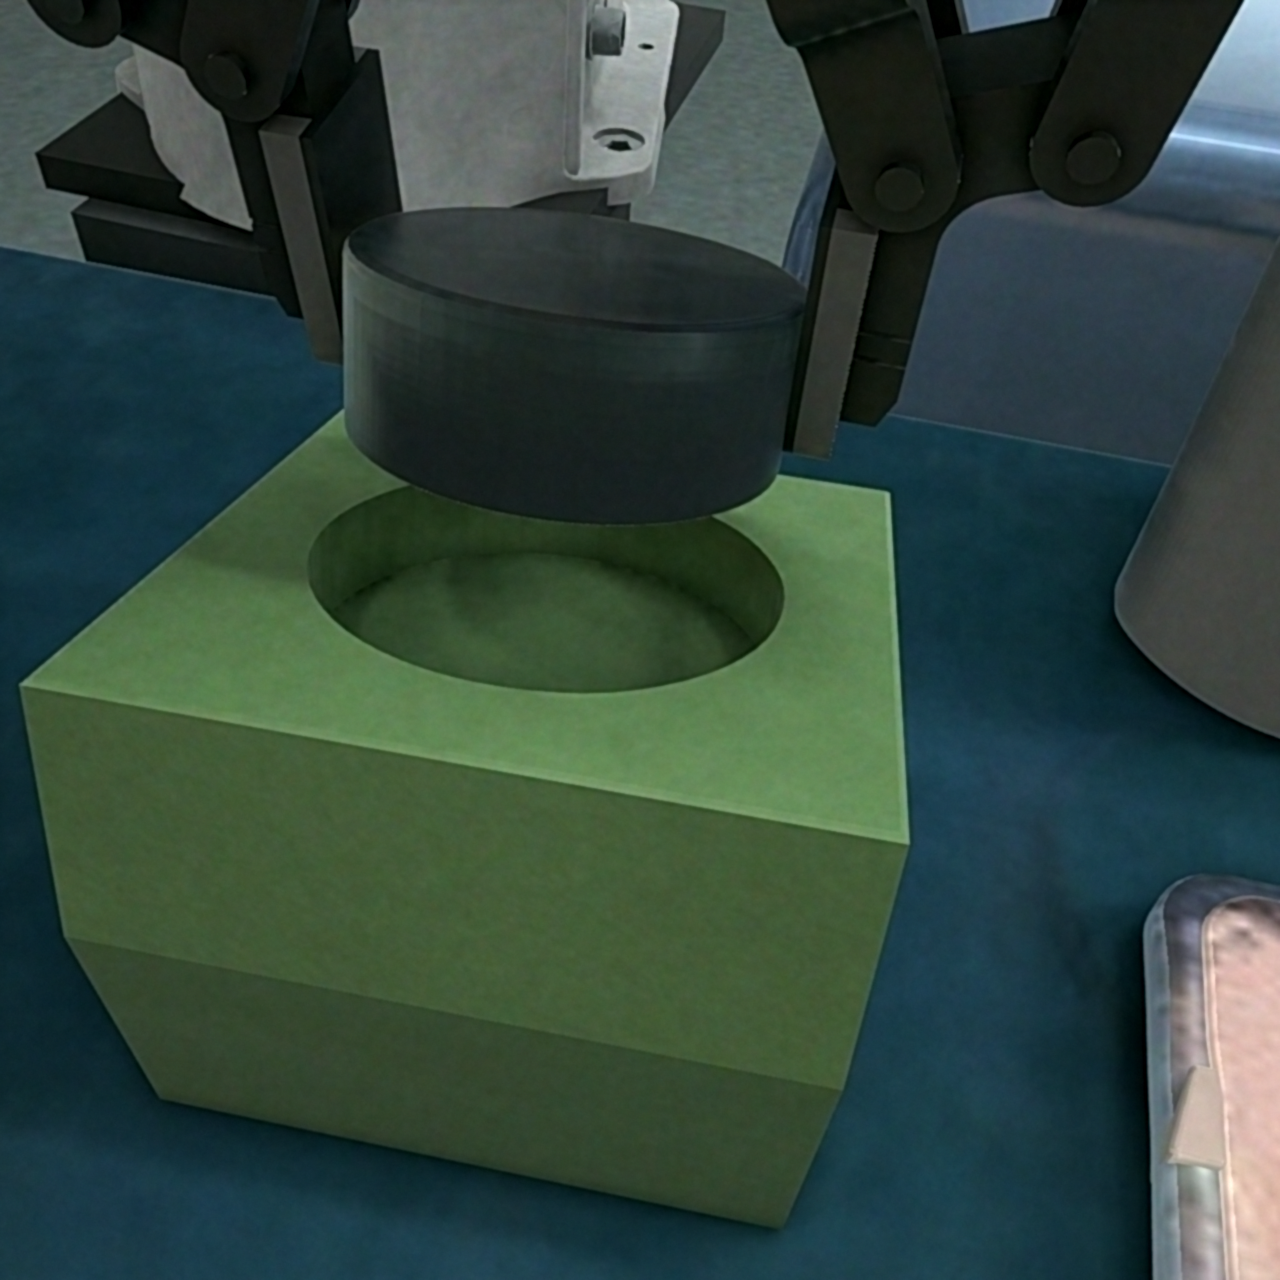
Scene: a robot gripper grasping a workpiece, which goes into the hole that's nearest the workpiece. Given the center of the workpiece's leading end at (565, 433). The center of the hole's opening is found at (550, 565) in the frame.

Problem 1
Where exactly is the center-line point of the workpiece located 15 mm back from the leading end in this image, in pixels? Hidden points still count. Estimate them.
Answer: (576, 328)

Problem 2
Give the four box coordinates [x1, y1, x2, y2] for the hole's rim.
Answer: [307, 472, 783, 691]

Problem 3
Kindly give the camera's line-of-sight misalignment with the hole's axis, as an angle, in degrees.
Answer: 63

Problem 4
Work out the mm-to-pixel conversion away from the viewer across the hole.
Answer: 3.2

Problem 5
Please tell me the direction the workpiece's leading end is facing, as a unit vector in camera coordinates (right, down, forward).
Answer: [-0.13, 0.86, 0.49]

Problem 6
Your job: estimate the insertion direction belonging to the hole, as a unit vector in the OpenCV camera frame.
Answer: [-0.10, 0.86, 0.49]

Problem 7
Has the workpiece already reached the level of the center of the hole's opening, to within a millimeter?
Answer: No

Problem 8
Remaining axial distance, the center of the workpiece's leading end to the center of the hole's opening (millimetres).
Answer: 17 mm

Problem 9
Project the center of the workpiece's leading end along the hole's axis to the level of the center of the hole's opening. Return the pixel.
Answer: (557, 540)

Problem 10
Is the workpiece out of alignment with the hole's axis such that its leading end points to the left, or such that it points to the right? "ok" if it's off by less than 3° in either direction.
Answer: ok

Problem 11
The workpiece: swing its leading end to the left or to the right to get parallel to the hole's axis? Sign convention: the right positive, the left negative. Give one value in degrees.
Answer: 1

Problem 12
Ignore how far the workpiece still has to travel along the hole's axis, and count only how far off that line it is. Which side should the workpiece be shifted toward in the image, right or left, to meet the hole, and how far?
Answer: Left, 1 mm

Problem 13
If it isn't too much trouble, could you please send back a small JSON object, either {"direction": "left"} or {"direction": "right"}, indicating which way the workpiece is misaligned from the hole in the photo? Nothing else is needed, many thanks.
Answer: {"direction": "right"}

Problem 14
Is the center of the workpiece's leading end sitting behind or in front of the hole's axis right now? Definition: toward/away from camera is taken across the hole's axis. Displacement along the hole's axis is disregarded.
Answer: Behind

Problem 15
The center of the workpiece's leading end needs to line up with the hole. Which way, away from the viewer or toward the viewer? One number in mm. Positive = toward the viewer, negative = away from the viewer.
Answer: 8

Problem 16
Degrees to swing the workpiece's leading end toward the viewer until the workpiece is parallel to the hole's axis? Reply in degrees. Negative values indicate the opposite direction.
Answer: 0

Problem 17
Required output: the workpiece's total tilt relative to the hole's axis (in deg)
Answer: 1
